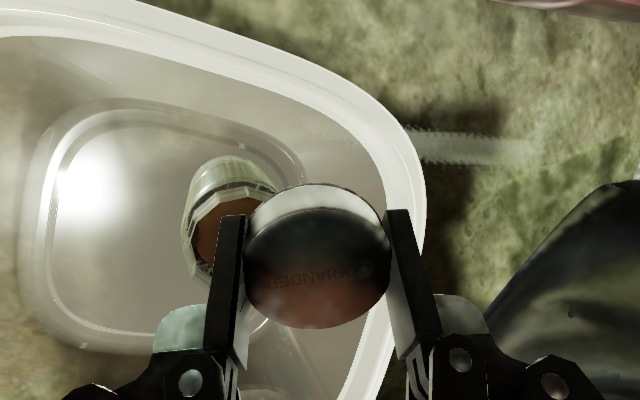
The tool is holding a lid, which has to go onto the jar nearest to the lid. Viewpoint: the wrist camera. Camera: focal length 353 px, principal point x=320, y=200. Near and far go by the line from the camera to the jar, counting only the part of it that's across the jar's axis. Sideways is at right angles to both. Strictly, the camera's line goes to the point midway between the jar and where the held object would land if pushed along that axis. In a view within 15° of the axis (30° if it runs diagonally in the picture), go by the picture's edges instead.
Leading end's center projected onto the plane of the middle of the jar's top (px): x=306, y=235
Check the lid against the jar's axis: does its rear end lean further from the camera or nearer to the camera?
Further
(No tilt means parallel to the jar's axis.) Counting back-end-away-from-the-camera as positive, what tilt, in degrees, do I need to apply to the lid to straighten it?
-7.2 degrees
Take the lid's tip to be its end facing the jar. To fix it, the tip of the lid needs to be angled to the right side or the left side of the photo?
It needs to be angled to the left side.
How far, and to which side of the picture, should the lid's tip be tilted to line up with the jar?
16.6° to the left
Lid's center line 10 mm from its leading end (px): x=316, y=265
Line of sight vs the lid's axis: 34.9°
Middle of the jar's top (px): x=245, y=249
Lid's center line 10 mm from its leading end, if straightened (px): x=323, y=258
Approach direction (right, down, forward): [-0.29, -0.24, 0.93]
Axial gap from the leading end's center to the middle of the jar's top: 10 mm
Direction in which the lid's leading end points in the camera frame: [-0.07, -0.46, 0.89]
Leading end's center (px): x=314, y=245
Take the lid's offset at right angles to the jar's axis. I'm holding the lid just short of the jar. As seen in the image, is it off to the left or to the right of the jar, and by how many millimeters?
To the right, 20 mm
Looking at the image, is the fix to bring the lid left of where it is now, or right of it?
The fix is to bring it left.
